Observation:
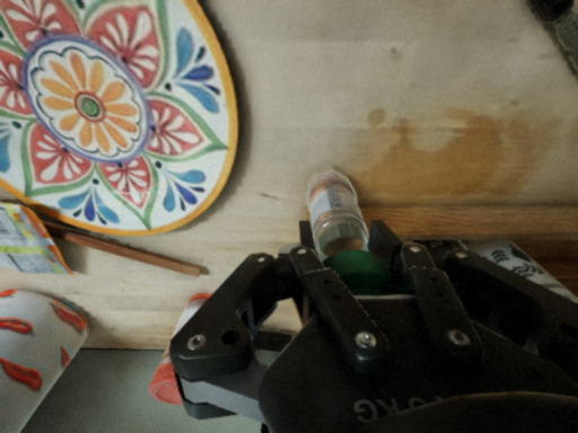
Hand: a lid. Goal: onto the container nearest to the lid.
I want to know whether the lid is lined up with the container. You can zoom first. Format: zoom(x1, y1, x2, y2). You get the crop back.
zoom(240, 150, 400, 310)
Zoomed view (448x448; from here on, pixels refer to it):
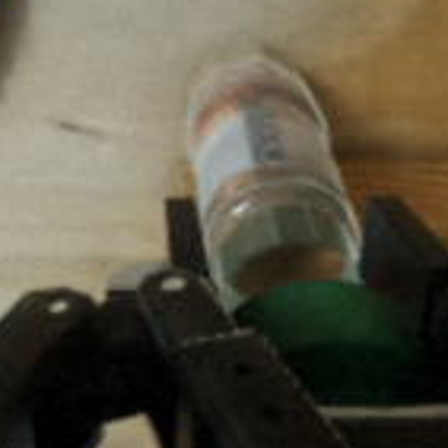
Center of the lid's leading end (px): (308, 357)
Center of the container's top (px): (293, 295)
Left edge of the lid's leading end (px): (207, 377)
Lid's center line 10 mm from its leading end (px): (319, 398)
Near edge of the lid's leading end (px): (290, 281)
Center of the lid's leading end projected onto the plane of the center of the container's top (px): (282, 251)
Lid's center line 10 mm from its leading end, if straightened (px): (319, 398)
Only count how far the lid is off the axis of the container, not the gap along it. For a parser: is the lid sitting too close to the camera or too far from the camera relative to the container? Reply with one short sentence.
It is too close to the camera.
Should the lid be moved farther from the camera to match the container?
Yes
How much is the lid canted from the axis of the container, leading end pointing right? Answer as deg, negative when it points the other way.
0
